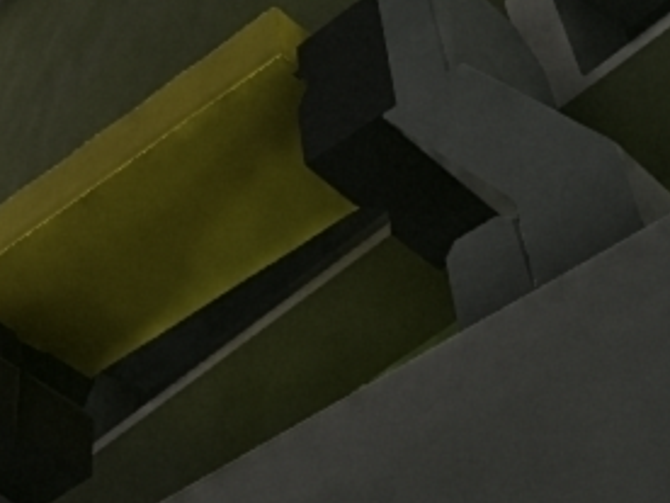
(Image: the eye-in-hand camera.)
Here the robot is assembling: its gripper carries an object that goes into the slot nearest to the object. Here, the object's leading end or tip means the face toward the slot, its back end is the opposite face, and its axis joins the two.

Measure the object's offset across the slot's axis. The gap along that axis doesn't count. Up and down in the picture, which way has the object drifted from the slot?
Up
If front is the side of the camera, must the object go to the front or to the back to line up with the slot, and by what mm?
To the back, 10 mm.
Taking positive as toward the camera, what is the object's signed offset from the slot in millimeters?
+10 mm
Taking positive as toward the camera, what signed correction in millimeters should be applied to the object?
-10 mm
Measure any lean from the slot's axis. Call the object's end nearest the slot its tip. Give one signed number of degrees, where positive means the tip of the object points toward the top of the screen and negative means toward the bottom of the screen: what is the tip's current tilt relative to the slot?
-8
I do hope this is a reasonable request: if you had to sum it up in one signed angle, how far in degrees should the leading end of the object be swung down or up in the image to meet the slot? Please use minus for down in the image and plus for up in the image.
+8°
